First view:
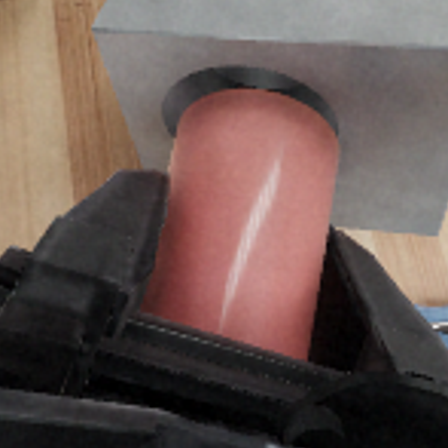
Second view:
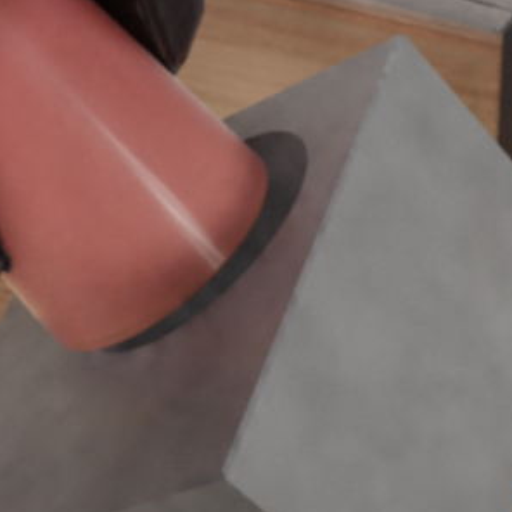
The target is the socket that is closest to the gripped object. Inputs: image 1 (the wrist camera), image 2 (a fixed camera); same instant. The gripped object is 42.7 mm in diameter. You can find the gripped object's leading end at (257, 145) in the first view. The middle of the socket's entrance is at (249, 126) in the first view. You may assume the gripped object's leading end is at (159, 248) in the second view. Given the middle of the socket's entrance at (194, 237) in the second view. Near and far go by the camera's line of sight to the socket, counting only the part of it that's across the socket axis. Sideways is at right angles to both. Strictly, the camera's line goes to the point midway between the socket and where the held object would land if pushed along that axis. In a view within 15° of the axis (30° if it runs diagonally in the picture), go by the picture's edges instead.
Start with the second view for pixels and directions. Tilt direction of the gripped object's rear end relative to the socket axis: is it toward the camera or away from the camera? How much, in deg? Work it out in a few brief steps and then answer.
Leading end at (159, 248)
30 mm back along its center line: (29, 111)
If it were straight, that would be at (19, 117)
The difference has a component of 2.2 px toward the camera
At about 1.82 px/mm, that's 2.2 / 1.82 = 1.2 mm
Its rear end leans asin(1.2 / 30) = 2° that way, so its leading end points away from the camera
Final answer: toward, 2°

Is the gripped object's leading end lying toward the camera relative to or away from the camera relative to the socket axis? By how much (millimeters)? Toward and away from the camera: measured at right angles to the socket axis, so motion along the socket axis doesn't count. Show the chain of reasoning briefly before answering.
The second view: leading end at (159, 248), socket at (194, 237)
The first view: leading end at (257, 145), socket at (249, 126)
Let g be the gap along the axis, d the offset away from the second view's camera, and s the offset downward in the second view
s ≈ 5.0 mm
In the second view it looks 2.8 mm out along the axis: 0.93 g + 0.37 d = 2.8
In the first view it looks 3.0 mm across the axis (right is positive): -0.53 d + 0.85 s = 3.0
Solving: g = 2.1 mm, d = 2.4 mm
Final answer: away, 2.4 mm

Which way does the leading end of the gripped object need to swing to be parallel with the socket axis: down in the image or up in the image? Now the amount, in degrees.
up, 3°
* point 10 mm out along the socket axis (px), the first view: (243, 160)
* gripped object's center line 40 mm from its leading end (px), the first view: (227, 306)
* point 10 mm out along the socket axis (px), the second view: (150, 195)
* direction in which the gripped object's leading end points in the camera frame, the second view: [0.52, 0.66, 0.55]
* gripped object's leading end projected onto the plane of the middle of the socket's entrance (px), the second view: (168, 256)
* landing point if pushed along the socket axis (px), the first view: (258, 138)
